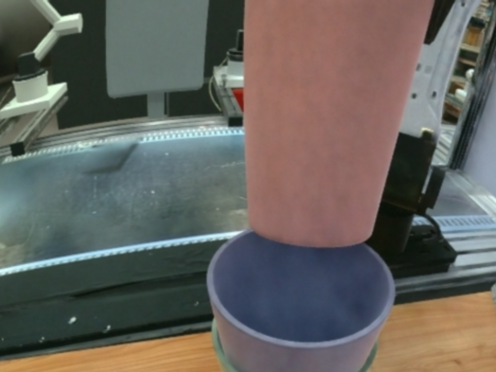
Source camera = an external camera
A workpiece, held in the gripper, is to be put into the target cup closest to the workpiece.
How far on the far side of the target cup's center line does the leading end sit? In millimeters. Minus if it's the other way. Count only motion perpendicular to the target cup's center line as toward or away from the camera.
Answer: +25
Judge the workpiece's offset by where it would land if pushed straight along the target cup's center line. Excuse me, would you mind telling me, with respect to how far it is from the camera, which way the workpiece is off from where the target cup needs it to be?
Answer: Too far from the camera
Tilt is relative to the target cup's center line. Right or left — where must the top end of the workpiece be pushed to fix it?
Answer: It must be pushed to the right.
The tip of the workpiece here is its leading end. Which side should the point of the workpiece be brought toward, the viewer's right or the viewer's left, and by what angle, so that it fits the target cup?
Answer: The viewer's left, 2°
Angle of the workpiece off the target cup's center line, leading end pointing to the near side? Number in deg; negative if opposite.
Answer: +17
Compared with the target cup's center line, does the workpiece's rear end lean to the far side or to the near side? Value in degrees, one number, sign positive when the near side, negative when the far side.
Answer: -17
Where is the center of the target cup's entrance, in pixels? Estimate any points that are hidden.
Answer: (302, 273)
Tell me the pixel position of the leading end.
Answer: (310, 228)
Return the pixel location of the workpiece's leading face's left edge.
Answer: (250, 223)
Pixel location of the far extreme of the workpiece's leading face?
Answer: (312, 214)
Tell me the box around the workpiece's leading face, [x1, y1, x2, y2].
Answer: [249, 213, 370, 249]
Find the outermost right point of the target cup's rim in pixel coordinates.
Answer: (389, 284)
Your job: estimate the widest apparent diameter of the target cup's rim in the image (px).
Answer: 176 px
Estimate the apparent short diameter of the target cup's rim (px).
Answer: 116 px
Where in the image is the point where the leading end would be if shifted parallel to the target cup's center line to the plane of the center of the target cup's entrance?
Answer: (308, 242)
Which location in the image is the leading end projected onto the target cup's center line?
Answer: (303, 258)
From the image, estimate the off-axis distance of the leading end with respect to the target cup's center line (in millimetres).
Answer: 25 mm
